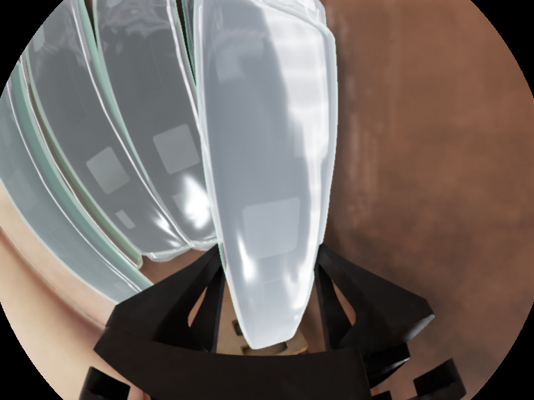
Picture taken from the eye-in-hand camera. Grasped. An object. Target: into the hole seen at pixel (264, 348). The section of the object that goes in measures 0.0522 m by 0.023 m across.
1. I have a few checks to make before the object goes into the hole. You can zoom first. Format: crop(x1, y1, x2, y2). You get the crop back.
crop(160, 180, 380, 400)
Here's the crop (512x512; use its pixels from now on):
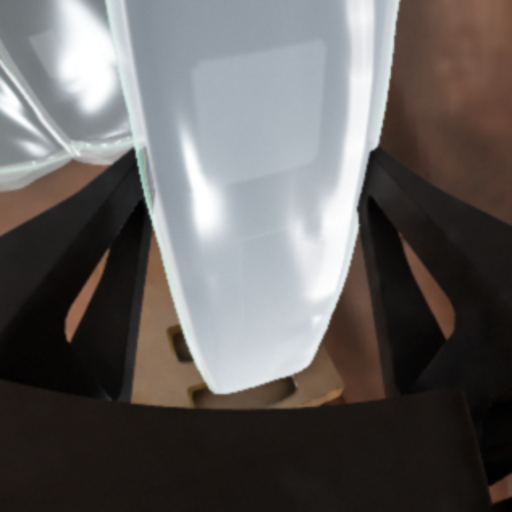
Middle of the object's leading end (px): [257, 364]
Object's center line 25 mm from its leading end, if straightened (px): [252, 352]
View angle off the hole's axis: 11°
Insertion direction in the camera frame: [0.09, 0.80, 0.60]
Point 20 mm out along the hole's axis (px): [237, 385]
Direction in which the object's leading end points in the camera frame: [0.02, 0.87, 0.49]
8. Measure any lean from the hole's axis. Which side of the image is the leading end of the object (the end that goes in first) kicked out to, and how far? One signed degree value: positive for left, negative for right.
4°
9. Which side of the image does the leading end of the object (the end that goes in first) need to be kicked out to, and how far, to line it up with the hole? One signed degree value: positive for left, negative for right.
-4°
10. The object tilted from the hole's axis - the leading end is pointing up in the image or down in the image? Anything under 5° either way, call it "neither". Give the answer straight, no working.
Down
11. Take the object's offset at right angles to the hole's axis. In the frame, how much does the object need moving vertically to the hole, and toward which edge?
11.6 mm, toward the bottom edge
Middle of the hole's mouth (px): [242, 392]
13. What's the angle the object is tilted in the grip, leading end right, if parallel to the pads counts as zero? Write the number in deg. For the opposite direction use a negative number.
+1
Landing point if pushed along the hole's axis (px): [259, 371]
